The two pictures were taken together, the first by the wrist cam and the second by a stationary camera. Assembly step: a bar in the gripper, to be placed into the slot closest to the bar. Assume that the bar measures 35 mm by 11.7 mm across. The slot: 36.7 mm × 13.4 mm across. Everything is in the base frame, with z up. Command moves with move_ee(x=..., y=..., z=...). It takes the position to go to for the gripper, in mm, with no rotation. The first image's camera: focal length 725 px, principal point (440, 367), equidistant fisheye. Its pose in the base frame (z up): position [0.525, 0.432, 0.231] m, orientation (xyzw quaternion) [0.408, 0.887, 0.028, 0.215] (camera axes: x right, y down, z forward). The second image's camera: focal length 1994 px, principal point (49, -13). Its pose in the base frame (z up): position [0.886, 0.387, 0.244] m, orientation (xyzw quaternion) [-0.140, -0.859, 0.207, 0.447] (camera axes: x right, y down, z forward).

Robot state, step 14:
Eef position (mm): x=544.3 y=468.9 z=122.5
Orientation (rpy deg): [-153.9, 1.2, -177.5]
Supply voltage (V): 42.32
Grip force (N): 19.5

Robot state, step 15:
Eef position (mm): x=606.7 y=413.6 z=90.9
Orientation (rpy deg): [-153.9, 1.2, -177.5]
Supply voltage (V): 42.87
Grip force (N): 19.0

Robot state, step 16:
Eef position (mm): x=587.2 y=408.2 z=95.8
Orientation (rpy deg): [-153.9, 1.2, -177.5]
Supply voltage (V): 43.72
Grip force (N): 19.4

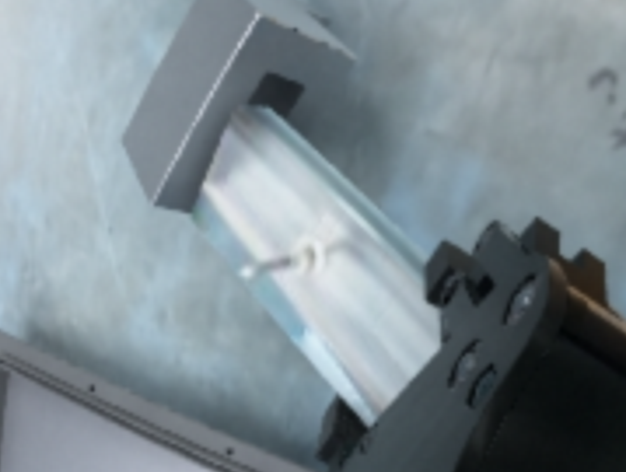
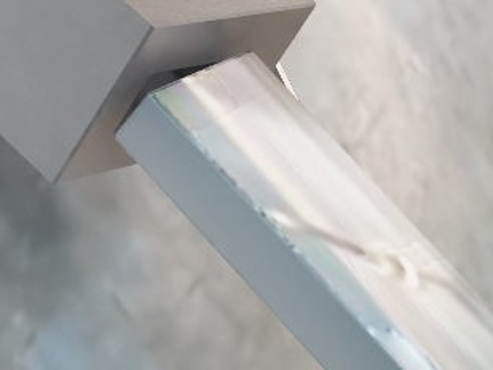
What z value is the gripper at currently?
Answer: 95.8
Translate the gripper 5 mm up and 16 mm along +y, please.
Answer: move_ee(x=587.2, y=424.2, z=100.8)
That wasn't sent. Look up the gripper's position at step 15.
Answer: x=606.7 y=413.6 z=90.9
